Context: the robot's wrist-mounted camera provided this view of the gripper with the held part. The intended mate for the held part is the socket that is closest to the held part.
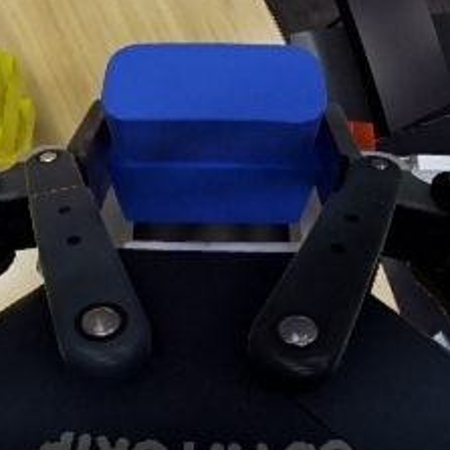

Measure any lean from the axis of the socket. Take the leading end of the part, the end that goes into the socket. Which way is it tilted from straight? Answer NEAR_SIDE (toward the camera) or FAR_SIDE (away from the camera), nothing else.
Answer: FAR_SIDE

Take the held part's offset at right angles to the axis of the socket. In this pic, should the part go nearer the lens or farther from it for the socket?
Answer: Nearer

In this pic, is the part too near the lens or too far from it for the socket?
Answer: Too far
